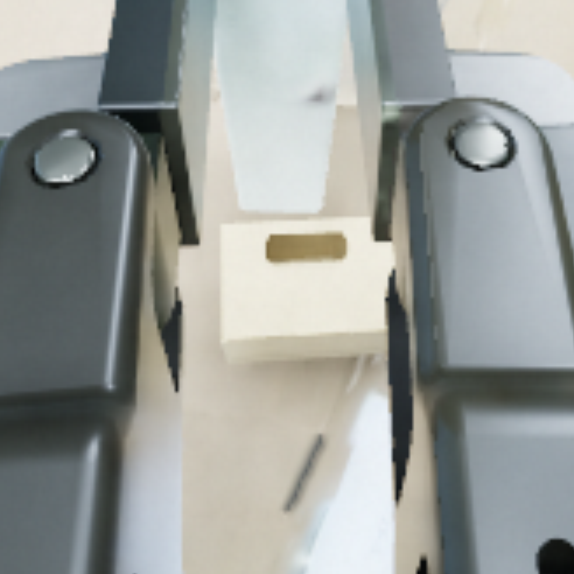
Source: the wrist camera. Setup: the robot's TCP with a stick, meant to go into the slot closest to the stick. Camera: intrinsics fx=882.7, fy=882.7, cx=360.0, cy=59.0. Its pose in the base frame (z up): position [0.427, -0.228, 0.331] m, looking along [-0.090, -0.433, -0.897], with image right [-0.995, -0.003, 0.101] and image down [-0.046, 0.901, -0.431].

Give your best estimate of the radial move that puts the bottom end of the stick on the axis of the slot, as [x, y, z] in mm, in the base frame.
[-9.1, -4.2, 0.0]
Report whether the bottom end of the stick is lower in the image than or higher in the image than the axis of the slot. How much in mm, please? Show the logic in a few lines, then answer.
Leading end at [281, 204], slot at [306, 247]
Gap along the axis ≈ 61.4 mm
Pushed straight in, it lands at [277, 260]
Its miss has a component of 13.3 px down in the image
Scale that way ≈ 3.2 px/mm
Offset = 13.3 / 3.2 = 4.2 mm
=> Lower, 4.2 mm
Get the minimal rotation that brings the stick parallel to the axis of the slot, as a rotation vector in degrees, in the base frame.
[1, -1, 0]
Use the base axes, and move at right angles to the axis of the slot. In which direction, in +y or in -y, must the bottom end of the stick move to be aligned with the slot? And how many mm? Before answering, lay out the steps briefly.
Move right ≈ 9.1 mm, along [-1.00, 0.00, 0.00]
Move down in the image ≈ -4.2 mm, along [0.00, 1.00, 0.00]
y: 9.1 × 0.0 + -4.2 × 1.0 = -4.2 mm
=> -y, 4.2 mm
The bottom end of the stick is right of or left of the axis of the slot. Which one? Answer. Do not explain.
Left
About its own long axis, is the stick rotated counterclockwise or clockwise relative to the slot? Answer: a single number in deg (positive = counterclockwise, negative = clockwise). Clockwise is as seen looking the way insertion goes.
-3
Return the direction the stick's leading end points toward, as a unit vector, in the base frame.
[-0.01, -0.01, -1.00]
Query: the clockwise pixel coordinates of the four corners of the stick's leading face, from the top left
[240, 196], [321, 196], [321, 212], [239, 212]
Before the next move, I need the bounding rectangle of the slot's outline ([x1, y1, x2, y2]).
[264, 231, 348, 264]
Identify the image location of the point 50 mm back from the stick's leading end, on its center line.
[282, 135]
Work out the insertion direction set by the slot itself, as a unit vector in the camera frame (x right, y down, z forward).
[-0.10, 0.43, 0.90]
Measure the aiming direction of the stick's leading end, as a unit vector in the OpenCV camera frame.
[-0.09, 0.42, 0.90]
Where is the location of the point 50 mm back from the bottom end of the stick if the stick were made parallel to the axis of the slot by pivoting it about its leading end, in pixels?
[286, 132]
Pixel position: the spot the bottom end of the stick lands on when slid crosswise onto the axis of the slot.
[318, 189]
